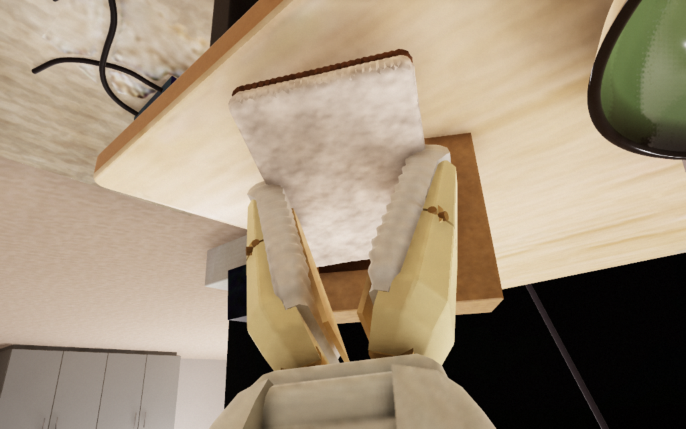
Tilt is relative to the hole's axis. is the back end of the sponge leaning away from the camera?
yes
